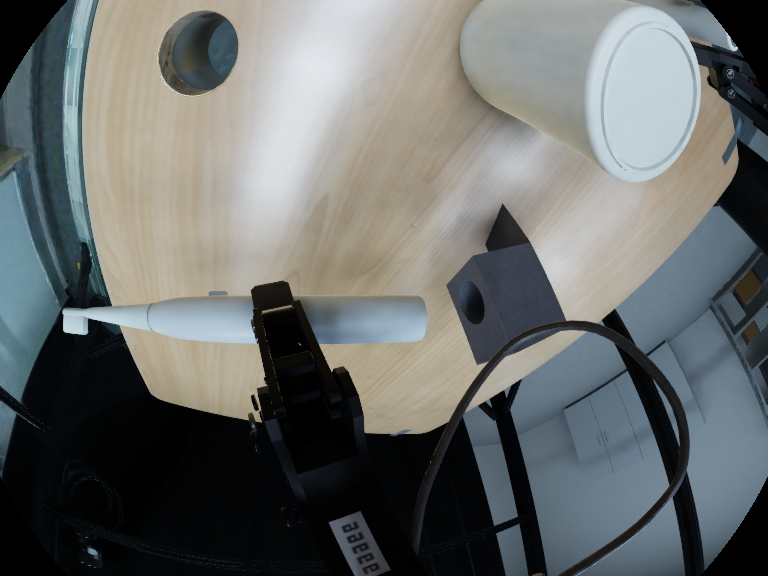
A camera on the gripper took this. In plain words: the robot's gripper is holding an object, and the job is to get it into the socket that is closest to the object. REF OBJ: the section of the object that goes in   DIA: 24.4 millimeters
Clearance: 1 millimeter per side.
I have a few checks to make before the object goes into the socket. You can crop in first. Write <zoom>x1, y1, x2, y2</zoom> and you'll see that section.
<zoom>240, 190, 530, 480</zoom>
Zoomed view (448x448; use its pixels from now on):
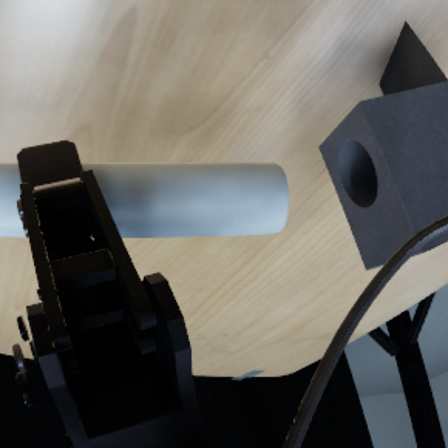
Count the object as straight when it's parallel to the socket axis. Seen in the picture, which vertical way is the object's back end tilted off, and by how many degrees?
Up, 14°
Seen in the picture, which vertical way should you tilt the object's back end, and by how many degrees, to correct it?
Down, 14°
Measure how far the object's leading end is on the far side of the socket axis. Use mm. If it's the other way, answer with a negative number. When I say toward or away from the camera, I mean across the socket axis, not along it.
-1.1
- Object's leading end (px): (278,197)
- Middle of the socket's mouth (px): (356,173)
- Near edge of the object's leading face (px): (290,194)
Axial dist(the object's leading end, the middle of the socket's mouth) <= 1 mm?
No
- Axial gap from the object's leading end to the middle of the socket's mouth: 33.0 mm
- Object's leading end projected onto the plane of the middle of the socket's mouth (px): (358,173)
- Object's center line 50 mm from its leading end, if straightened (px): (134,238)
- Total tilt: 14°
